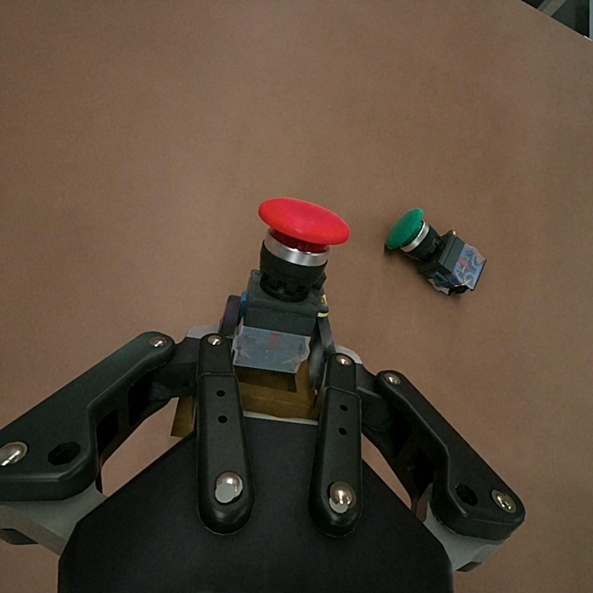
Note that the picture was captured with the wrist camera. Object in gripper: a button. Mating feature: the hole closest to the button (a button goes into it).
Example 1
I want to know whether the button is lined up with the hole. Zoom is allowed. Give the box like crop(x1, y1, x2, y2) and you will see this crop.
crop(110, 160, 400, 450)
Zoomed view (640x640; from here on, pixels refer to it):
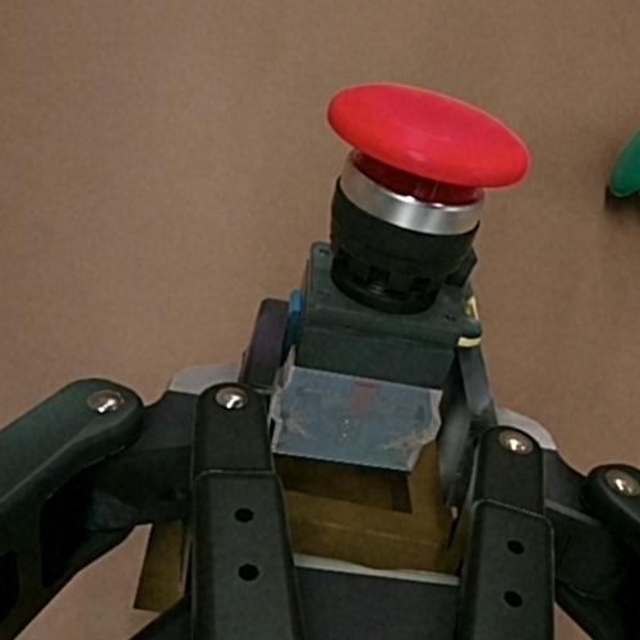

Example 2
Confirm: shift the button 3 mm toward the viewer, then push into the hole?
Not yet. Swing the button's rear end 10° away from the viewer, pivoting on its leading end. Twist it 3° clockwise, as seen from its rear end. Then make that move, and guide it straight in.

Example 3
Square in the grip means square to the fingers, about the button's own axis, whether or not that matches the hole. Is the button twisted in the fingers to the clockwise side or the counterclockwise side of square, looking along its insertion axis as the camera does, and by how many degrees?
the counterclockwise side, 4 degrees

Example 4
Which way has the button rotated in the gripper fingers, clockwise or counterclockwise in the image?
Counterclockwise
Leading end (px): (339, 427)
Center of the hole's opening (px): (330, 455)
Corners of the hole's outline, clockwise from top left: (257, 403), (400, 434), (413, 514), (242, 481)
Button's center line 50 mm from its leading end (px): (394, 247)
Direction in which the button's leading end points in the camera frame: [-0.28, 0.83, 0.49]
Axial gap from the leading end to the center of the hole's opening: 7 mm
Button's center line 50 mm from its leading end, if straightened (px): (400, 234)
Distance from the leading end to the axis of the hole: 3 mm
